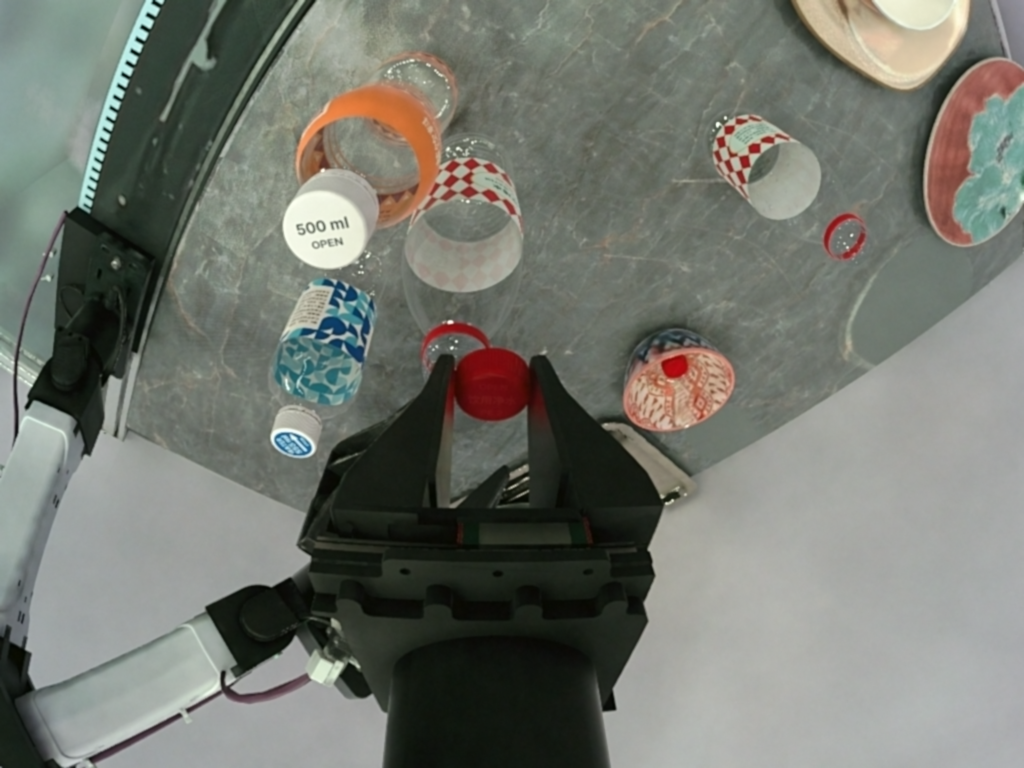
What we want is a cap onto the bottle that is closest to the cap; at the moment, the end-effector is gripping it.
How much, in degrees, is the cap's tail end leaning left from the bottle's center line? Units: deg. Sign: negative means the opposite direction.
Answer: 0.6
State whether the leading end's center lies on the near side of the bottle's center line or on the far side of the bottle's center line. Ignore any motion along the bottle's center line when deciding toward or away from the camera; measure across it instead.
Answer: near side
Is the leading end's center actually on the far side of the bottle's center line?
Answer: no
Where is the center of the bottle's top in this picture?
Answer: (454, 378)
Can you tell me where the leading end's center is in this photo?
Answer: (492, 375)
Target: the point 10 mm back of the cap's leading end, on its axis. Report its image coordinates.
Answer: (492, 394)
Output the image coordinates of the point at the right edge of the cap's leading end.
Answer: (529, 376)
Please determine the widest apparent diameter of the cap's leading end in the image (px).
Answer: 75 px
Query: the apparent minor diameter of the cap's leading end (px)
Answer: 52 px
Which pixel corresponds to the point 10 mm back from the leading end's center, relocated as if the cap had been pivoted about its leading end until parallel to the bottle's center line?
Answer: (492, 394)
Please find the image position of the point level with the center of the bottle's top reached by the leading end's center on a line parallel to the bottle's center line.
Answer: (492, 373)
